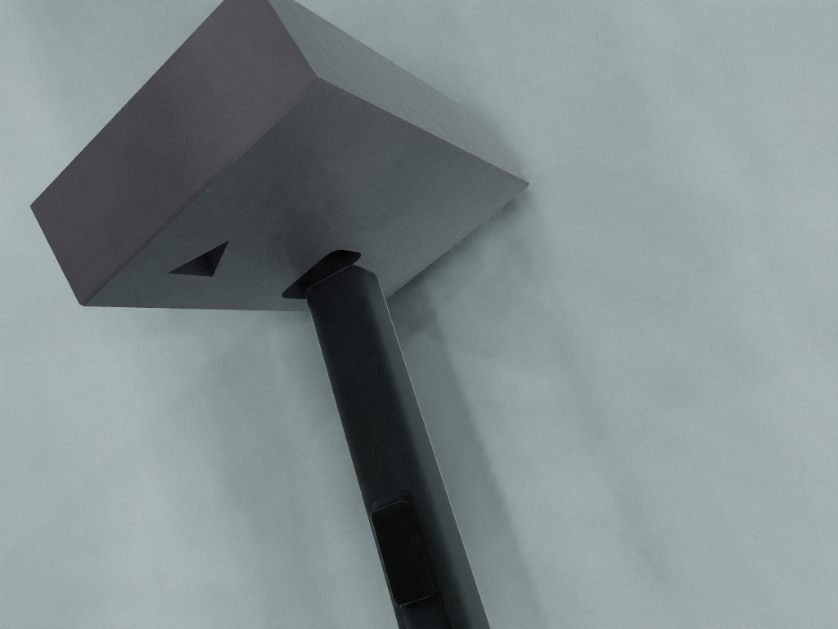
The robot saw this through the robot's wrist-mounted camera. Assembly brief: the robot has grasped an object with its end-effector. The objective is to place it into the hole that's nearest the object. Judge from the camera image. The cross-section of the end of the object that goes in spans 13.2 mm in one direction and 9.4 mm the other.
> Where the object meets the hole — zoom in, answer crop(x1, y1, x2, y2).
crop(240, 180, 600, 540)
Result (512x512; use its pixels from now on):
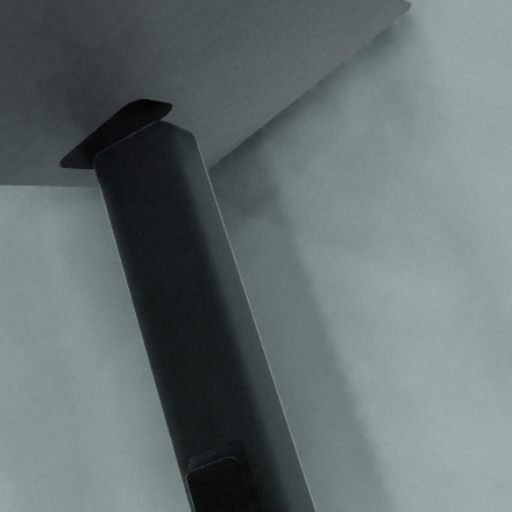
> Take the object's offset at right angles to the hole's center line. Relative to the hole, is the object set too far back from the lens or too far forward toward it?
Too far forward toward the lens, 3 mm.
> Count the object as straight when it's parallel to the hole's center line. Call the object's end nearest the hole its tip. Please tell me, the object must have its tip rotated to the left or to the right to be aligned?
To the left.
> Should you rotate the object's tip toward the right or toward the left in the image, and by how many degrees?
Toward the left, 13°
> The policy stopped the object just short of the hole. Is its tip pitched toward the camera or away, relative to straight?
Its tip is pitched away from the camera.
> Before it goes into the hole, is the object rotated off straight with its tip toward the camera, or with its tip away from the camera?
It's rotated with its tip away from the camera.
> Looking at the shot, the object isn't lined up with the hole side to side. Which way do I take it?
Left
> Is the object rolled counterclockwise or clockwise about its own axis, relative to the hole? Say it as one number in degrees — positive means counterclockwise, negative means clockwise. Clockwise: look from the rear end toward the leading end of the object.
0
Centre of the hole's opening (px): [116, 135]
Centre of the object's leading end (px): [141, 140]
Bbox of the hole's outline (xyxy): [51, 97, 179, 170]
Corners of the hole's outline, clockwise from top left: [51, 167], [134, 97], [179, 104], [100, 170]
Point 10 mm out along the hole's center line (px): [151, 194]
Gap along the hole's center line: 4 mm
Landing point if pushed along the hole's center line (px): [128, 119]
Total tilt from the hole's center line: 15°
